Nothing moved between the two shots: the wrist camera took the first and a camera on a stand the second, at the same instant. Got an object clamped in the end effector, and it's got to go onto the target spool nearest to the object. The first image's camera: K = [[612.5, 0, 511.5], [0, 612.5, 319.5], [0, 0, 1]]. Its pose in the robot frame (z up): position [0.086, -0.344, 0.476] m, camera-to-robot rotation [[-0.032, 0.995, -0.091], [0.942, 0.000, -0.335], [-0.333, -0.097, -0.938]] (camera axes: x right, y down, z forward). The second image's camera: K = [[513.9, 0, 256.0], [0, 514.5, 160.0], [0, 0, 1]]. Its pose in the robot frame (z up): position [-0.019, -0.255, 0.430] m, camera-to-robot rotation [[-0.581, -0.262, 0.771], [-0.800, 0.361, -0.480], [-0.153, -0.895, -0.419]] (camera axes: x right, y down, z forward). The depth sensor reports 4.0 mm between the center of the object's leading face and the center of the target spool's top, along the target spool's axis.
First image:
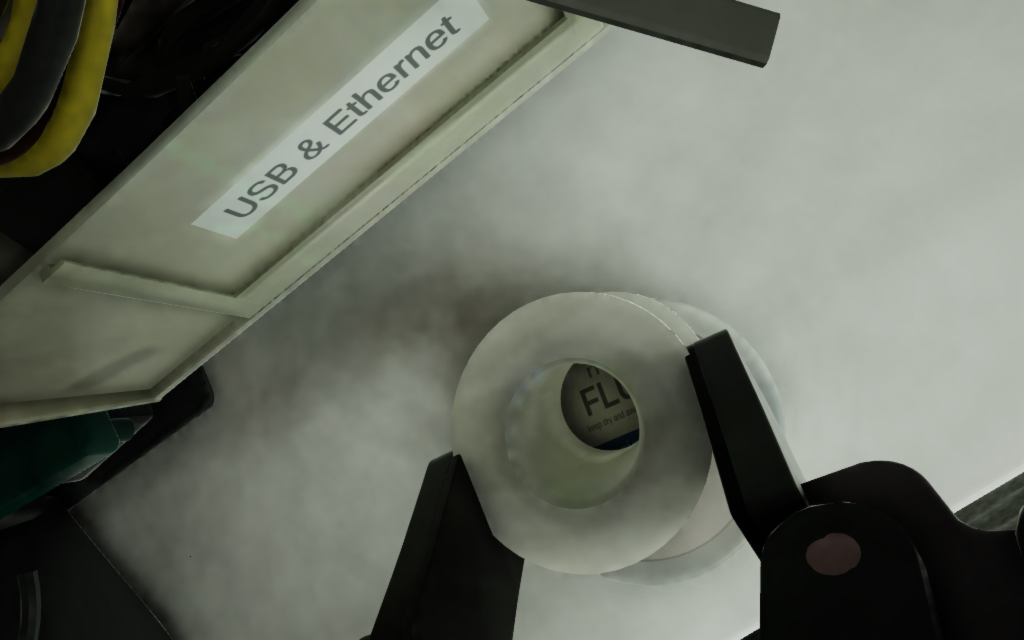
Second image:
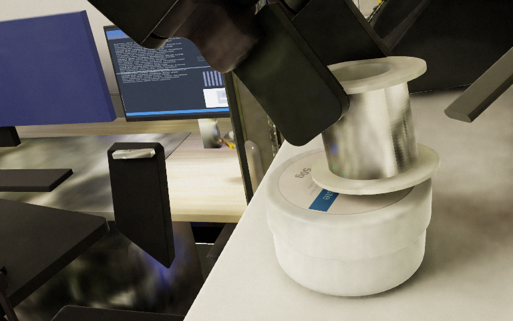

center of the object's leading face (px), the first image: [608, 398]
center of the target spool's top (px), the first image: [638, 438]
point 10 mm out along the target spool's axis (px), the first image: [631, 443]
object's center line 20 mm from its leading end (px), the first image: [585, 414]
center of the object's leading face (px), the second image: [373, 166]
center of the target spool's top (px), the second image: [344, 176]
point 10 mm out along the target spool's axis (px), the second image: [342, 150]
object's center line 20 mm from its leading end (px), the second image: [365, 109]
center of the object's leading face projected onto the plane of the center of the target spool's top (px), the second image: [374, 177]
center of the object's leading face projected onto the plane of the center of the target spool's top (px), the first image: [612, 398]
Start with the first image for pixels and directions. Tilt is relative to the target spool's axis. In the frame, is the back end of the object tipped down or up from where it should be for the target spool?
down
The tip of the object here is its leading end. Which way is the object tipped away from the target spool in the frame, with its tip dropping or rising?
rising
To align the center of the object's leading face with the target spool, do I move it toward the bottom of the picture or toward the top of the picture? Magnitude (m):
0.0083 m down
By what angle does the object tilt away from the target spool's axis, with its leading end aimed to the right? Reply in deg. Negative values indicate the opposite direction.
1
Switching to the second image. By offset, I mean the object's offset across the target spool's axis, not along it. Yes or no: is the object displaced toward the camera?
Yes
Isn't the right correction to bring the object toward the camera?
No
